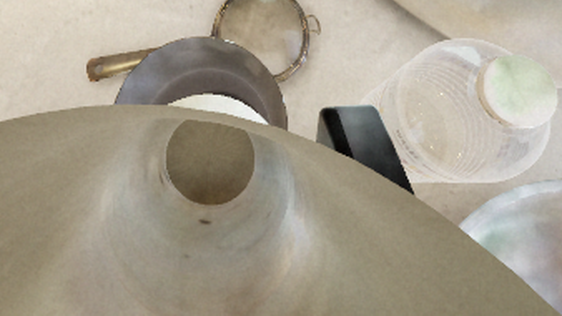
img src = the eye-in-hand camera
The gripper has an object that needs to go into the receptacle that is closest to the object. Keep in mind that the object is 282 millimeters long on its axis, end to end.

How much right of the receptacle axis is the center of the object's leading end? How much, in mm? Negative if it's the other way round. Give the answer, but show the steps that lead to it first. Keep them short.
Leading end at (211, 151), receptacle at (198, 125)
Gap along the axis ≈ 3.8 mm
Pushed straight in, it lands at (212, 152)
Its miss has a component of 13.8 px right
Scale that way ≈ 2.26 px/mm
Offset = 13.8 / 2.26 = 6.1 mm
=> 6.1
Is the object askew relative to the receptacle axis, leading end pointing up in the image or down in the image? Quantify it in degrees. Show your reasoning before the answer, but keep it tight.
Leading end at (211, 151)
50 mm back along its center line: (211, 158)
If it were straight, that would be at (203, 143)
The difference has a component of 15.4 px down in the image
At about 3.04 px/mm, that's 15.4 / 3.04 = 5.1 mm
Its upper end leans asin(5.1 / 50) = 6° that way, so its leading end points up in the image
=> Up, 6°
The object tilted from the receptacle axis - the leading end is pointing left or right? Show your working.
Leading end at (211, 151)
50 mm back along its center line: (211, 158)
If it were straight, that would be at (203, 143)
The difference has a component of 8.4 px right
At about 2.87 px/mm, that's 8.4 / 2.87 = 2.9 mm
Its upper end leans asin(2.9 / 50) = 3° that way, so its leading end points left
=> Left
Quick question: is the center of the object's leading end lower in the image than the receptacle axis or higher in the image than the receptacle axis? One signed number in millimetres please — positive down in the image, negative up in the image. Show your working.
Leading end at (211, 151), receptacle at (198, 125)
Gap along the axis ≈ 3.8 mm
Pushed straight in, it lands at (212, 152)
Its miss has a component of 27.2 px down in the image
Scale that way ≈ 2.38 px/mm
Offset = 27.2 / 2.38 = 11.4 mm
=> 11.4
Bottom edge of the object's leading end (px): (211, 204)
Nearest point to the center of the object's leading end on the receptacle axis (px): (198, 124)
